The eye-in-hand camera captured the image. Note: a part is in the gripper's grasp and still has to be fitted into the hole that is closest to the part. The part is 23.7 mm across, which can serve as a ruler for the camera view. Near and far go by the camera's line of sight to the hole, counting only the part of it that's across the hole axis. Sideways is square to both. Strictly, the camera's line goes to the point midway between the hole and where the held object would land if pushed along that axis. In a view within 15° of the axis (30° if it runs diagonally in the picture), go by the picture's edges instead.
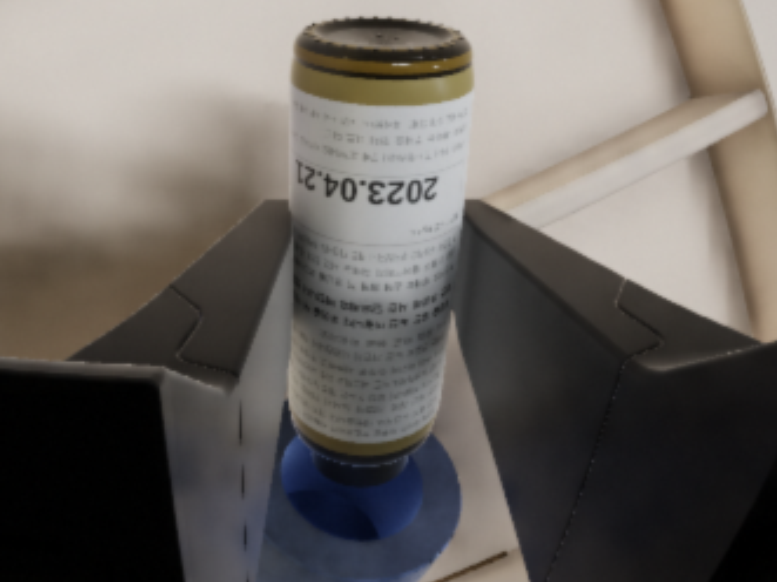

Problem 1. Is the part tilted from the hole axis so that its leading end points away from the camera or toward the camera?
toward
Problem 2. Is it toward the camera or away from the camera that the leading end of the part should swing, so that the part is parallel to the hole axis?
away
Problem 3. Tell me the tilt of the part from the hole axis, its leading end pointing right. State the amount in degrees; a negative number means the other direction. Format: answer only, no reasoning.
15.7
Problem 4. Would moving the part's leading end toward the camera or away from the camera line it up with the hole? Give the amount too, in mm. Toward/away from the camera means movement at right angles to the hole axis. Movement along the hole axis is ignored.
2.5 mm toward
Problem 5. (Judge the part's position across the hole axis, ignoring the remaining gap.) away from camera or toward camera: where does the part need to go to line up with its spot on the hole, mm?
toward camera, 2.5 mm
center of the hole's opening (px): (353, 478)
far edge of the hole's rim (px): (378, 428)
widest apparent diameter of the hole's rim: 146 px
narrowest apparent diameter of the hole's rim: 115 px
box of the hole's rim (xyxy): [280, 420, 422, 541]
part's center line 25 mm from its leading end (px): (368, 332)
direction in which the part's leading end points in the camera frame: [0.00, 0.95, 0.32]
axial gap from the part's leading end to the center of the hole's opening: 3.6 mm
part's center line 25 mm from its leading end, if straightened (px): (406, 356)
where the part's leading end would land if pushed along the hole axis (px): (353, 465)
